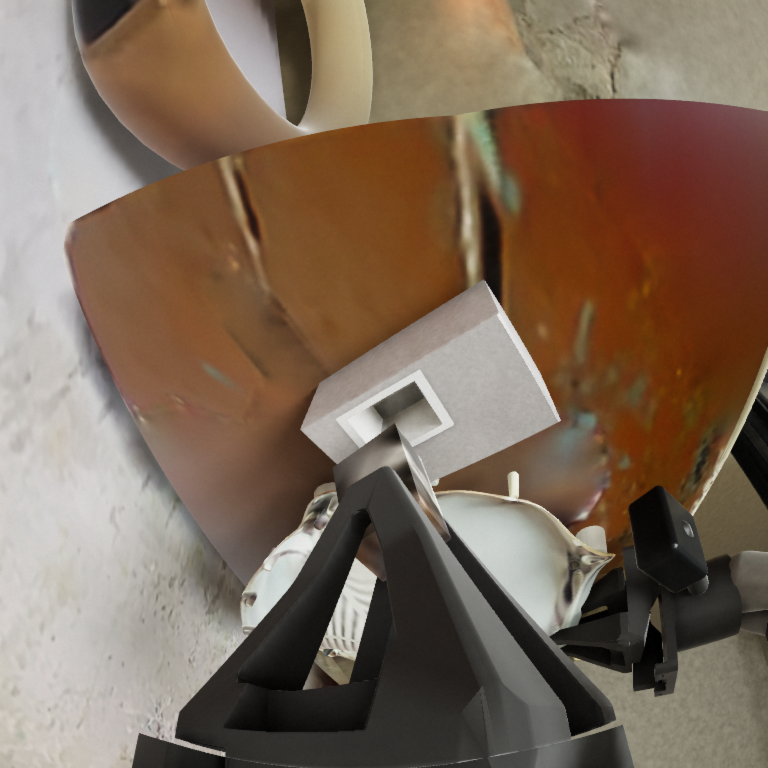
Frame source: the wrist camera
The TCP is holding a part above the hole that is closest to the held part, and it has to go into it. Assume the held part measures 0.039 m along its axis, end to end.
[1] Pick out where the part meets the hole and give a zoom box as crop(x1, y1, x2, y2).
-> crop(280, 320, 470, 510)
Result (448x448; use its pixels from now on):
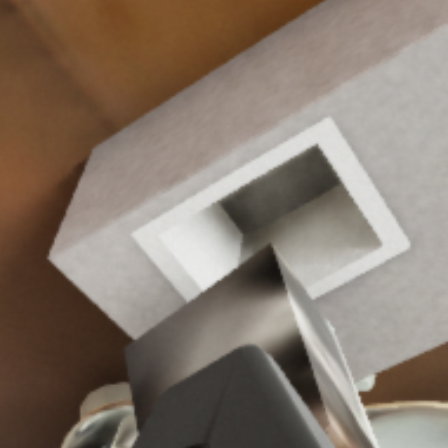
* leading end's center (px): (229, 338)
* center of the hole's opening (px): (270, 241)
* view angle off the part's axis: 36°
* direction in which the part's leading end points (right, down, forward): [-0.11, -0.39, 0.91]
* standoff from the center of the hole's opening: 17 mm
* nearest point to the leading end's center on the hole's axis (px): (261, 316)
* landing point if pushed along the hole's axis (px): (240, 264)
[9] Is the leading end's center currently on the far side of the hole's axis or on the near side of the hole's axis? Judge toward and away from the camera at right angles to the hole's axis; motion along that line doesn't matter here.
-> far side
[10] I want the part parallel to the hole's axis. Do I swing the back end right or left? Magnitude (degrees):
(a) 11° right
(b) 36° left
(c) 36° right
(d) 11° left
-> d
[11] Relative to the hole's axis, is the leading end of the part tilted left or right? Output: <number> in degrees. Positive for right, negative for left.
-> -11
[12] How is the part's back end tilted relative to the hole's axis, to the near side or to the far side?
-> near side
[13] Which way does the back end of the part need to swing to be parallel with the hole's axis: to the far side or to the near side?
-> far side
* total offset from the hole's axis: 7 mm
